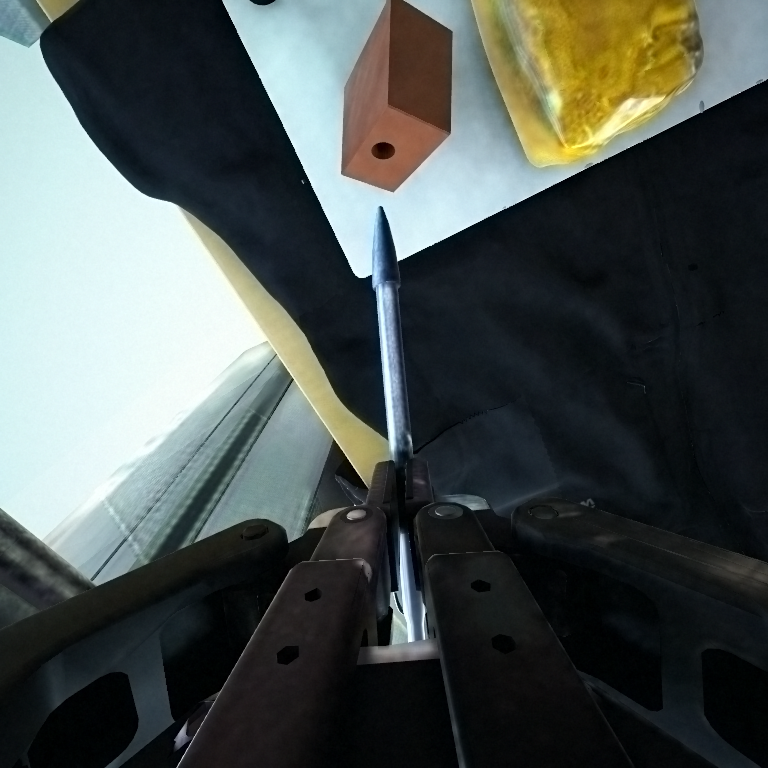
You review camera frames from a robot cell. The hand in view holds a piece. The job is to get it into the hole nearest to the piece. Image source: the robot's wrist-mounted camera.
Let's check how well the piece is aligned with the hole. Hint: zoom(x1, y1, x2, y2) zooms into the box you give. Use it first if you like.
zoom(240, 100, 510, 370)
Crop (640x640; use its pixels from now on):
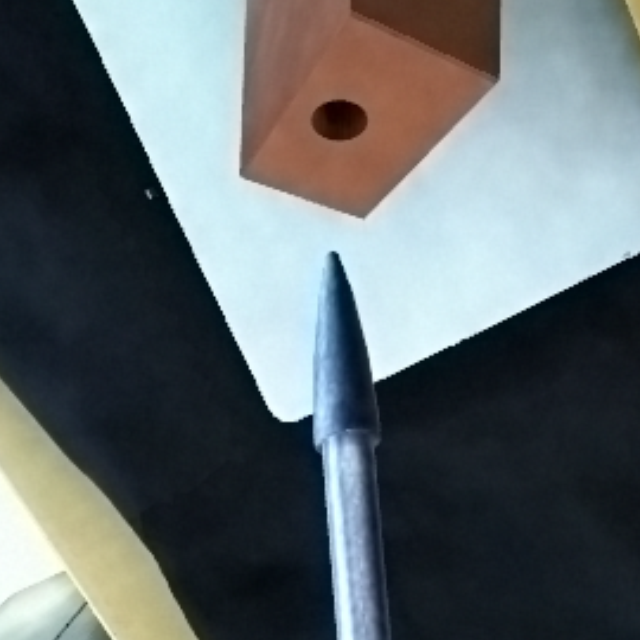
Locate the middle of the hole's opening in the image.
(339, 121)
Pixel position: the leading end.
(332, 255)
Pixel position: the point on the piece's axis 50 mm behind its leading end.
(359, 581)
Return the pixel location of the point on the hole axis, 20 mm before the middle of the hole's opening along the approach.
(335, 243)
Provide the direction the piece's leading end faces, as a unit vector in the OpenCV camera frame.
[-0.08, -0.99, 0.14]
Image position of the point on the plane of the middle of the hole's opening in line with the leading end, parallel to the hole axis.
(337, 95)
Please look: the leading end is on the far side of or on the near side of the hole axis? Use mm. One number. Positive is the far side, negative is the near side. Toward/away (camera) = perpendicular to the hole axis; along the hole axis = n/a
-6
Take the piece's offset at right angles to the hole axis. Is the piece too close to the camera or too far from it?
Too close
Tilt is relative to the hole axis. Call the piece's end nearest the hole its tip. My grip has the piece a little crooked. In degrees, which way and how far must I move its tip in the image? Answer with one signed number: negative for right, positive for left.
-6°
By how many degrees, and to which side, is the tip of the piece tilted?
6° to the left
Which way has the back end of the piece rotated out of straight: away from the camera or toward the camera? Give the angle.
Toward the camera, 4°
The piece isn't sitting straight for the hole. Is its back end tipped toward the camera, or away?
Toward
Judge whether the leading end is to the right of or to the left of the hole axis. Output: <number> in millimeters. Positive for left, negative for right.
0
